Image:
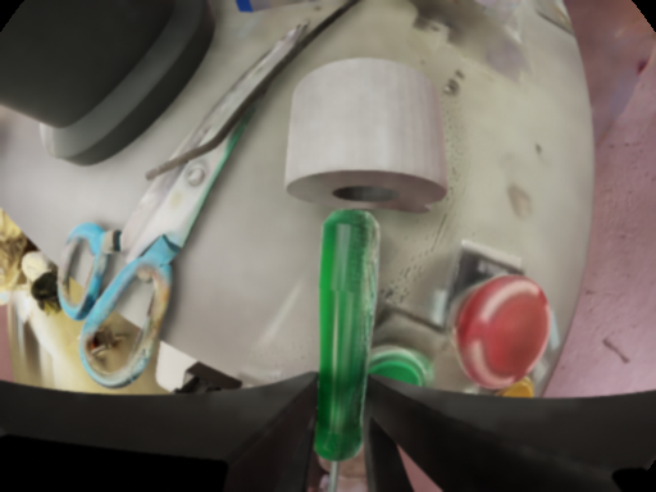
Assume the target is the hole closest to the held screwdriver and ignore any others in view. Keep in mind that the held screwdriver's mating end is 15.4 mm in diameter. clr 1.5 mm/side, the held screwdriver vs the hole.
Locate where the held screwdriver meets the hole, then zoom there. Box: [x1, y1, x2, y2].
[170, 120, 440, 390]
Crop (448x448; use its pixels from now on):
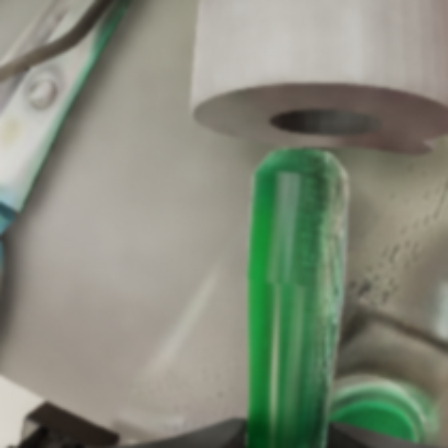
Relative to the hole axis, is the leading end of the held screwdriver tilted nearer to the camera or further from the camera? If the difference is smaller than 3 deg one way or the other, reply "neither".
neither
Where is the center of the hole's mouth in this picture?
[326, 124]
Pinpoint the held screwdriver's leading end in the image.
[301, 150]
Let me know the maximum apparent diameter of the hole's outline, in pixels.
113 px
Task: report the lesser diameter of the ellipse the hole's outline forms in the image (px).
26 px
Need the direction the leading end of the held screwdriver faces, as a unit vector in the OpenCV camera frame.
[0.05, -1.00, 0.03]
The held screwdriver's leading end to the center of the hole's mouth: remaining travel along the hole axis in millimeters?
4.6 mm
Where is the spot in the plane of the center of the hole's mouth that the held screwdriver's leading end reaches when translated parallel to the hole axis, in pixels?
[302, 121]
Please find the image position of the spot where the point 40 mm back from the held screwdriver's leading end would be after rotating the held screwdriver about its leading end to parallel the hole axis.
[290, 396]
